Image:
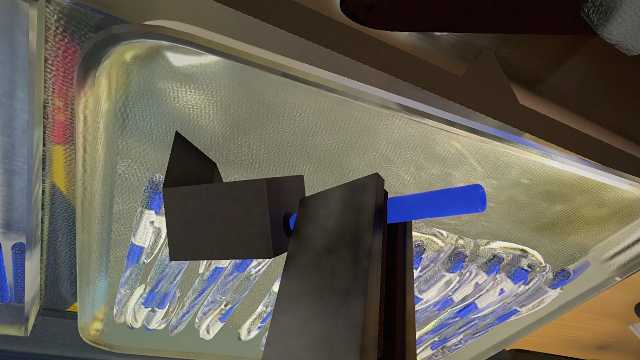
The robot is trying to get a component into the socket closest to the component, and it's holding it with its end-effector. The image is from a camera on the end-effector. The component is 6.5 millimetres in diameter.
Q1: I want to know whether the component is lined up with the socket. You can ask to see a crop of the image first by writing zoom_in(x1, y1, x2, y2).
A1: zoom_in(230, 170, 330, 270)
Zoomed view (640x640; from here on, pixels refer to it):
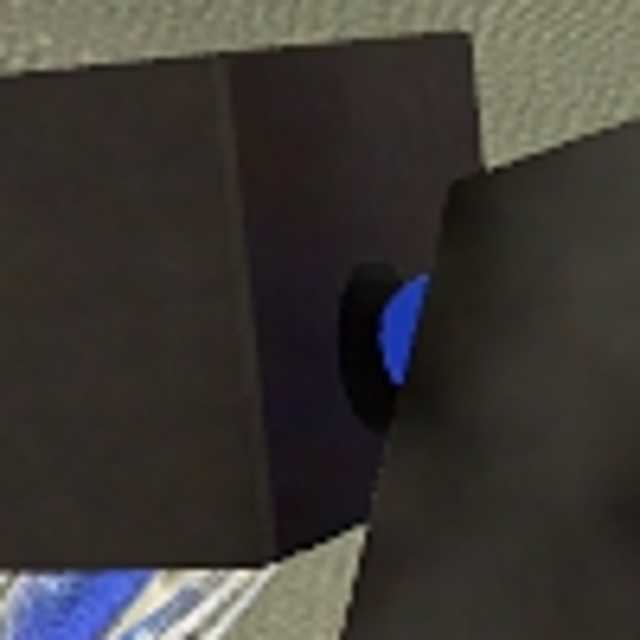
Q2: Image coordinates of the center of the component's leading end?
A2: (407, 342)
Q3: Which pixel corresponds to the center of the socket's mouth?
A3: (378, 344)
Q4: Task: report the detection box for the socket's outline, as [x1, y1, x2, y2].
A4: [337, 255, 418, 434]
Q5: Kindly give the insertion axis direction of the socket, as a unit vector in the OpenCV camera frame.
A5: [-0.92, 0.09, 0.38]
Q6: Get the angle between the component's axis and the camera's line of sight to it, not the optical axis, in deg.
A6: 47.9
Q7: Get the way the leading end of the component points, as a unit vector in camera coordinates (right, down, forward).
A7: [-0.77, 0.16, 0.61]
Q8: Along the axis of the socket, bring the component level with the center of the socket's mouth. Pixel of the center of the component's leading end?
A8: (340, 346)
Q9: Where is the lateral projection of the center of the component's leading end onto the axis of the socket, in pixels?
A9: (444, 340)
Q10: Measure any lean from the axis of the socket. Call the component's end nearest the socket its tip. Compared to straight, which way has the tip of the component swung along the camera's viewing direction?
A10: Away from the camera
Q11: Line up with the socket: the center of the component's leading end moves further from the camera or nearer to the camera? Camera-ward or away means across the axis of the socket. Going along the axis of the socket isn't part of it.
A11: Further
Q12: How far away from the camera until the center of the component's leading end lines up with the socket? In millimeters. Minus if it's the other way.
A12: 4.0
